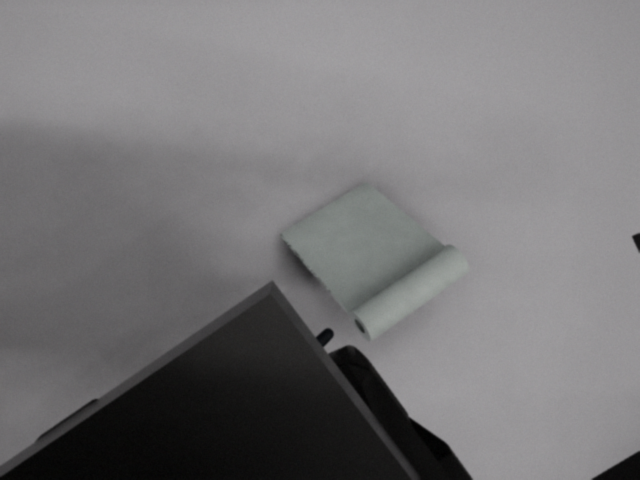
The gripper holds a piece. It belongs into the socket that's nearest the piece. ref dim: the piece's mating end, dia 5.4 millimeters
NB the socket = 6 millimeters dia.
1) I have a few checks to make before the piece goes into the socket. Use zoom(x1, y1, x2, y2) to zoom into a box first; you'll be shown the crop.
zoom(300, 260, 400, 360)
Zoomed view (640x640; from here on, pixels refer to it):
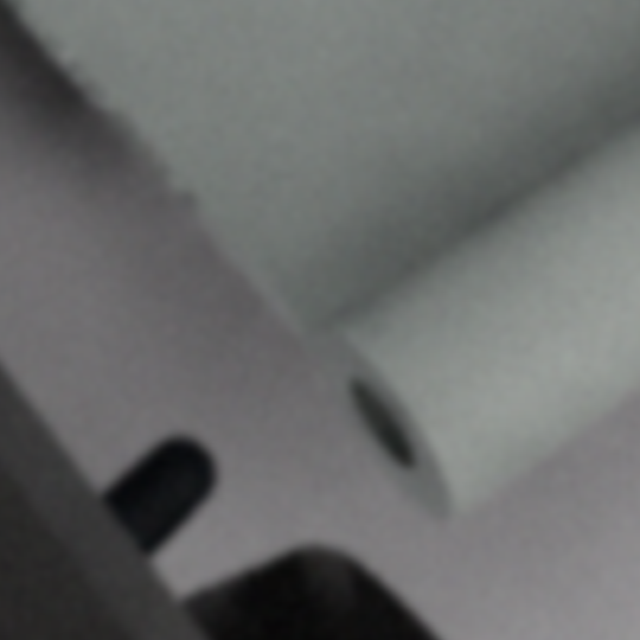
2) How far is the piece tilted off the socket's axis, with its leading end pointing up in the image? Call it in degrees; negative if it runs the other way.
9.5
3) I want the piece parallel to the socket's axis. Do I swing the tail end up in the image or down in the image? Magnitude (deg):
up, 9.5°
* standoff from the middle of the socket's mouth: 10 mm
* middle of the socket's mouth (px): x=381, y=423
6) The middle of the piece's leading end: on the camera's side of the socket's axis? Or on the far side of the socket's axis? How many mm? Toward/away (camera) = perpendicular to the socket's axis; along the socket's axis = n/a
camera's side, 5 mm
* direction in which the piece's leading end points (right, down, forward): [0.72, -0.64, 0.27]
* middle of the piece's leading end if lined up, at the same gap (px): x=235, y=524
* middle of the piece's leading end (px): x=204, y=449
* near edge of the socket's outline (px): x=392, y=416
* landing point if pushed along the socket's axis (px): x=354, y=347
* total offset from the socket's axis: 6 mm
